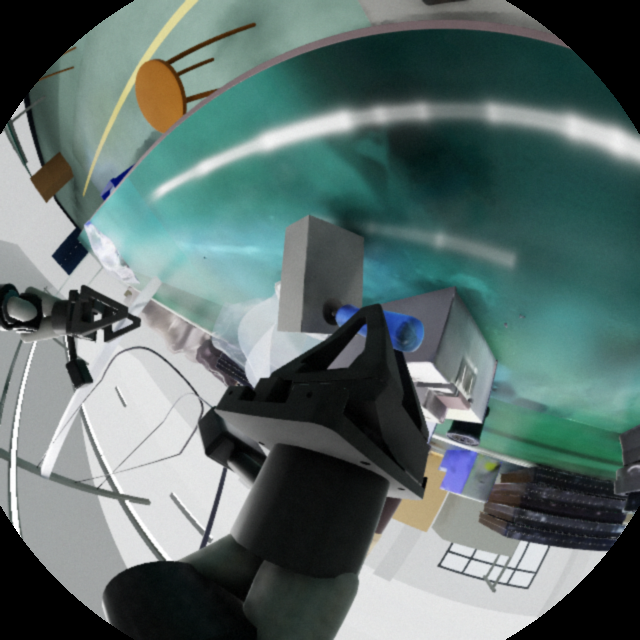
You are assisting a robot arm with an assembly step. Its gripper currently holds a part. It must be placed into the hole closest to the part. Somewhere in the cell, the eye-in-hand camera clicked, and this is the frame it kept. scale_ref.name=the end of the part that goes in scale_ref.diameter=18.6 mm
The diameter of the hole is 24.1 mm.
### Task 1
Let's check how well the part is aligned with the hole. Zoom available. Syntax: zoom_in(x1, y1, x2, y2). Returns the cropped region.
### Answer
zoom_in(280, 270, 380, 370)
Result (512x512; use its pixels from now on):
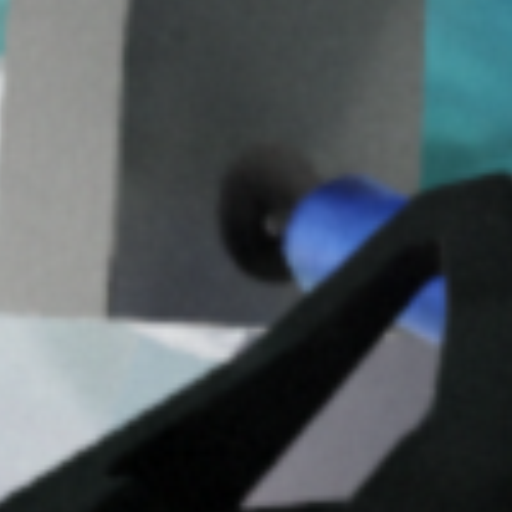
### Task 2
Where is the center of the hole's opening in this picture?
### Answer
(274, 211)
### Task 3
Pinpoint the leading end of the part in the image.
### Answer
(274, 222)
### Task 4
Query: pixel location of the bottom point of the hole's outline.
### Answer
(277, 284)
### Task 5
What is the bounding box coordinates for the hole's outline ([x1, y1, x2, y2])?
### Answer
[218, 139, 326, 284]
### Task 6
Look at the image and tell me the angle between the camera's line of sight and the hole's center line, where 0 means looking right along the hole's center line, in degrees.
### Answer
42
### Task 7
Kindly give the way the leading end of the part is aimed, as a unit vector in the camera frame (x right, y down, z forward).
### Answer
[-0.49, -0.17, 0.86]
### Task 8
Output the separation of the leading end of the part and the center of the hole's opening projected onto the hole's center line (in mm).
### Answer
2.5
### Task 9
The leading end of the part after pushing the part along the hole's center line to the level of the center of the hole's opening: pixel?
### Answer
(264, 222)
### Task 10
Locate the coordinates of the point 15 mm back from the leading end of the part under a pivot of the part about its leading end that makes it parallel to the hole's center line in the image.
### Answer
(339, 219)
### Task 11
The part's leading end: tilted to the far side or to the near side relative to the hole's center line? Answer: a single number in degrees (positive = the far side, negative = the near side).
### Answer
+10
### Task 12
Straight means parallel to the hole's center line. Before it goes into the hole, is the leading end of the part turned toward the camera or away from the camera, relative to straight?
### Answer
away
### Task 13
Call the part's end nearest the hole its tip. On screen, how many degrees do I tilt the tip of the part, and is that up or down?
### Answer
10°, down
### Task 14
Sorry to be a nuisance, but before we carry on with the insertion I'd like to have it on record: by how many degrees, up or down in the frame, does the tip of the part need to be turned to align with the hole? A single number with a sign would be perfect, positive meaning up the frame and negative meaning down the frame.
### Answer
-10°
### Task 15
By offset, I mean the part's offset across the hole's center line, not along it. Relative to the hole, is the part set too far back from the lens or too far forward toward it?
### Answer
Too far forward toward the lens, 2.2 mm.
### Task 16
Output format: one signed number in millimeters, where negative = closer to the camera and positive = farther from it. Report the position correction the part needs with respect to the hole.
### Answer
2.2
